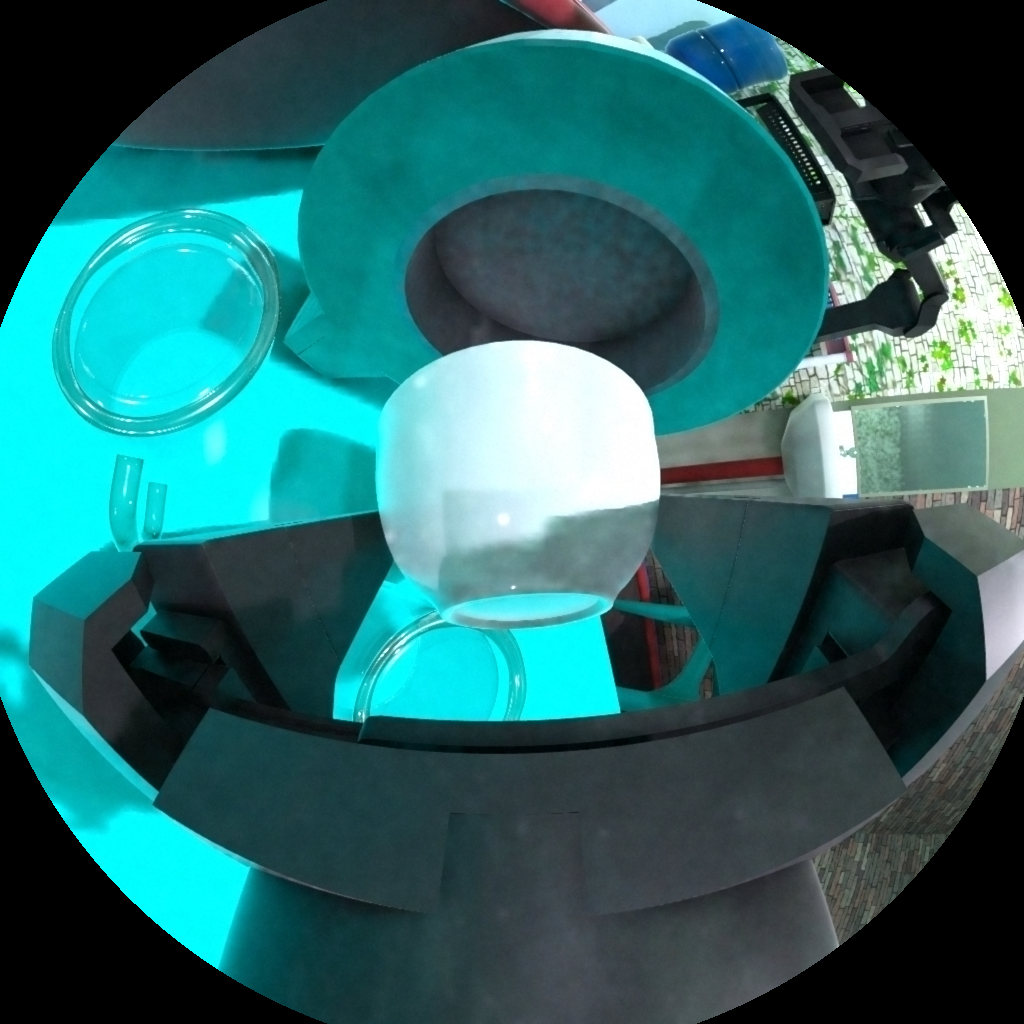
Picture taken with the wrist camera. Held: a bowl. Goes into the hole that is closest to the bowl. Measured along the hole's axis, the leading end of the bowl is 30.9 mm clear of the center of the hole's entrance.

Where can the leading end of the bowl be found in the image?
[515, 450]
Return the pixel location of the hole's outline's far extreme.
[535, 396]
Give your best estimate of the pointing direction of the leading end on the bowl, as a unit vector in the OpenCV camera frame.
[-0.05, -0.89, 0.46]
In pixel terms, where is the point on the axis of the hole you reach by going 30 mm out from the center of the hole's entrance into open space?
[534, 411]
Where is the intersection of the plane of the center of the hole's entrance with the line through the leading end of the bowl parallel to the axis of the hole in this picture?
[532, 368]
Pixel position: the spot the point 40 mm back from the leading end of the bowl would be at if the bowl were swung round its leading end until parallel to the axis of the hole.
[490, 583]
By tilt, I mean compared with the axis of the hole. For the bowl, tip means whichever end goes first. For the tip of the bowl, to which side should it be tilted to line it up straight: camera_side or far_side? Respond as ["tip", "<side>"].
["tip", "camera_side"]
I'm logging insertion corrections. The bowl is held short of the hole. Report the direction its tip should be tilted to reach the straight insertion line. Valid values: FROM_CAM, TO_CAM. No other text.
TO_CAM
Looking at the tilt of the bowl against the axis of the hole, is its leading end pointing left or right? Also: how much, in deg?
left, 12°
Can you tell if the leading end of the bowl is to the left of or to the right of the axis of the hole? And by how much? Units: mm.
left, 3.0 mm
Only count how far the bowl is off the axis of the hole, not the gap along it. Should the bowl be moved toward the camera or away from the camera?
toward the camera
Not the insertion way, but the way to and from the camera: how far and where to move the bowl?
24.4 mm closer to the camera
